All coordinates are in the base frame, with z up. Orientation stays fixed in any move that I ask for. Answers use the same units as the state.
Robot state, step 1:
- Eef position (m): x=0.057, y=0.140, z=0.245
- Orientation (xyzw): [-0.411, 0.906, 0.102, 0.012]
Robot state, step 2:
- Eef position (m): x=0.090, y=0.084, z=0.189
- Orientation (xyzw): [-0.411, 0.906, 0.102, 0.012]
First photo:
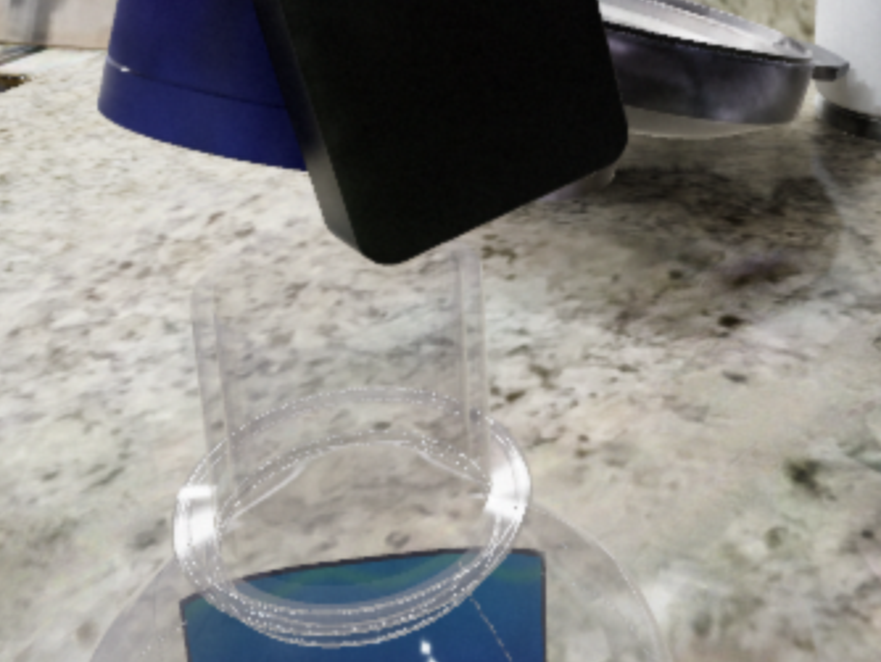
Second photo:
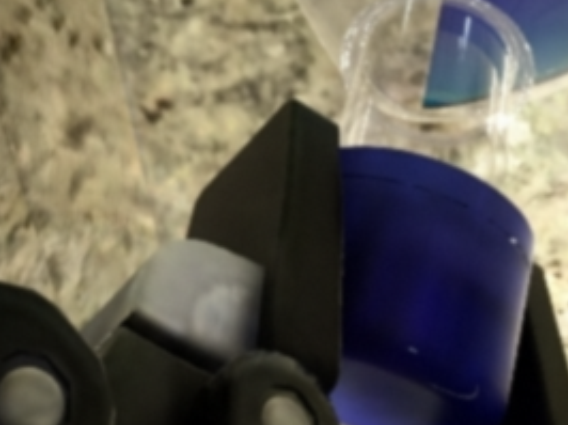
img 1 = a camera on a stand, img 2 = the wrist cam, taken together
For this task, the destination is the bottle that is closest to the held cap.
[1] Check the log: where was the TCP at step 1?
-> x=0.057, y=0.140, z=0.245
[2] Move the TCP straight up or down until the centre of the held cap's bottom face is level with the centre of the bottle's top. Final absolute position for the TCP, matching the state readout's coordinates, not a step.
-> x=0.090, y=0.084, z=0.174
